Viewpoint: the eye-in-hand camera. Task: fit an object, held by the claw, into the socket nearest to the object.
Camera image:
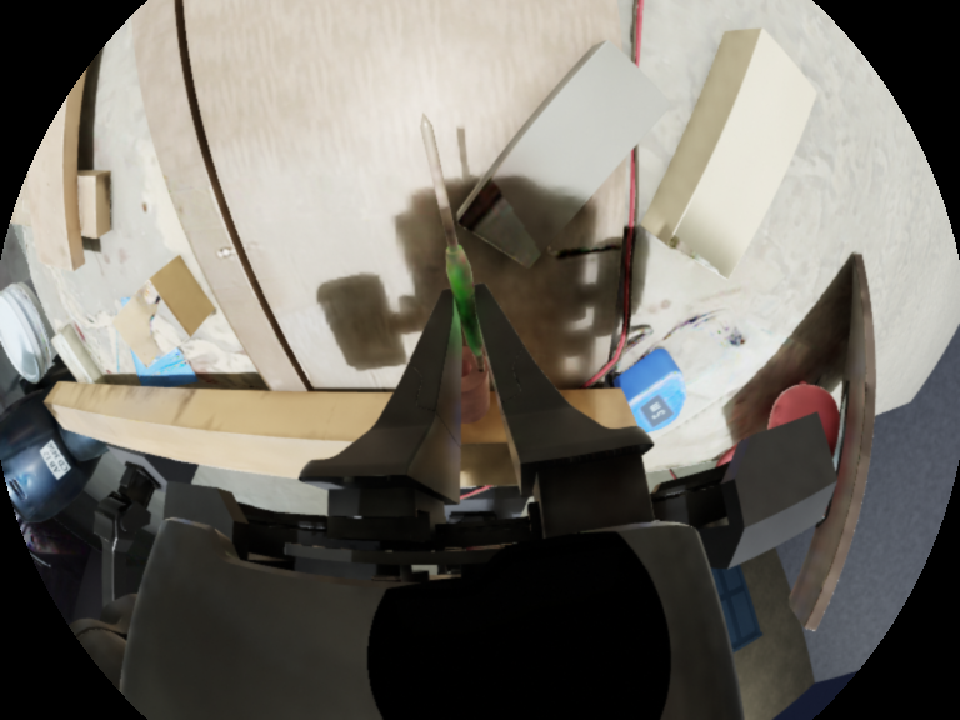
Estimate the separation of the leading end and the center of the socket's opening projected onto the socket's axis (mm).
2.8 mm

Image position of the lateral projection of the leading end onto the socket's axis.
(460, 365)

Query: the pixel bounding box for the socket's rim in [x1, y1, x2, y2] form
[450, 359, 471, 377]

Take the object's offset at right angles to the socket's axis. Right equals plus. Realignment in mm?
-9.6 mm

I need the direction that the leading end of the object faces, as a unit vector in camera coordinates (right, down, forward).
[0.12, 0.55, 0.83]

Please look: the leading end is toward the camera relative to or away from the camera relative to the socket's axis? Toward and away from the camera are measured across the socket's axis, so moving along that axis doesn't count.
toward

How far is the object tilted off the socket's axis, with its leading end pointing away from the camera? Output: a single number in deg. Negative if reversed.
-1

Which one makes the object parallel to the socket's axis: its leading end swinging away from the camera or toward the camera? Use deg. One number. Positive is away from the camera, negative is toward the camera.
1

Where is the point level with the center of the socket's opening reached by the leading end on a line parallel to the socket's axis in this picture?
(481, 373)

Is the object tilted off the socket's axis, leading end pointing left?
no

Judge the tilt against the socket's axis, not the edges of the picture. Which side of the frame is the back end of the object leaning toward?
Left

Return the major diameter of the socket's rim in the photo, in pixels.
21 px

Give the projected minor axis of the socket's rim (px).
18 px

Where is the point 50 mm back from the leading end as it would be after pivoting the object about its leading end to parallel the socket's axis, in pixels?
(475, 295)

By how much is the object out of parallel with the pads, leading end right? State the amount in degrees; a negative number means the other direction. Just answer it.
0

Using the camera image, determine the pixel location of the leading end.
(481, 370)

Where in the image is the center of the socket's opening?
(460, 368)
